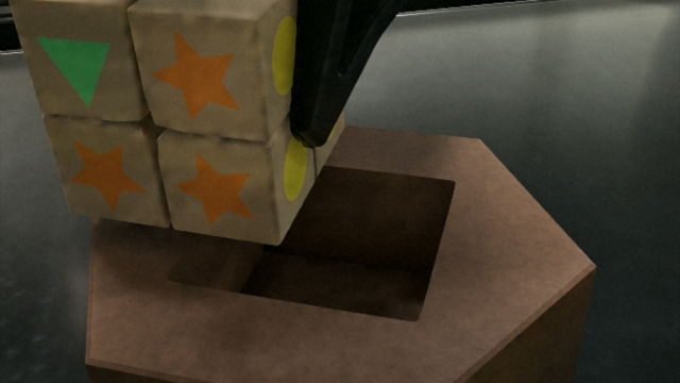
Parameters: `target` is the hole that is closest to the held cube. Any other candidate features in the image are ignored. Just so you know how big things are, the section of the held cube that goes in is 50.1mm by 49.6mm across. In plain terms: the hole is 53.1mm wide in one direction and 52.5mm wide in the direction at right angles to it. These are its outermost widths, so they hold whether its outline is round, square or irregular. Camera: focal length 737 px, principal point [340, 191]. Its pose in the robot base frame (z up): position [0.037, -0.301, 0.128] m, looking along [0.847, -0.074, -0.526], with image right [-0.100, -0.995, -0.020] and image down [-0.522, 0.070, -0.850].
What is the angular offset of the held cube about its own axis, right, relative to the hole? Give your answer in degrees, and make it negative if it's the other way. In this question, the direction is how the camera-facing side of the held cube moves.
-0.8
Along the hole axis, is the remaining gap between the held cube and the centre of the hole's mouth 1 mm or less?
No
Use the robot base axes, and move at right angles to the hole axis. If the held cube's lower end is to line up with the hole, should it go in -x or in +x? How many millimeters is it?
-x, 18.0 mm
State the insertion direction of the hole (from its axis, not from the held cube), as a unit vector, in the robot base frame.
[0.00, 0.00, -1.00]
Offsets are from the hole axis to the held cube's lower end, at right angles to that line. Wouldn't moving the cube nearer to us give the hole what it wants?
Yes
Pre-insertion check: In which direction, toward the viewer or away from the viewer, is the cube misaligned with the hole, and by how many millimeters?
Away from the viewer, 18.6 mm
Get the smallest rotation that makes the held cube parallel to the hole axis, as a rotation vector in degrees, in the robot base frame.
[1, 2, 0]
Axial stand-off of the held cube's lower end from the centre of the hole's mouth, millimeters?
5.6 mm
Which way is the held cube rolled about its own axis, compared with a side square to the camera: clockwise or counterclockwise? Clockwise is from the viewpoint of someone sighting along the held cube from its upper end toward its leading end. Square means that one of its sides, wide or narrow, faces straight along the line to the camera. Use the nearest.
Clockwise
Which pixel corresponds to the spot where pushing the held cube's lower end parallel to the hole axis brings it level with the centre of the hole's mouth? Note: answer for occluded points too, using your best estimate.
[220, 191]
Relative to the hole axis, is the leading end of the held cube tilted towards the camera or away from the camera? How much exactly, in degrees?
Away, 2.1 degrees
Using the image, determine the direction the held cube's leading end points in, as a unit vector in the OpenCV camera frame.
[0.03, 0.83, 0.56]
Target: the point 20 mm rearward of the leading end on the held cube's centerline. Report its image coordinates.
[206, 95]
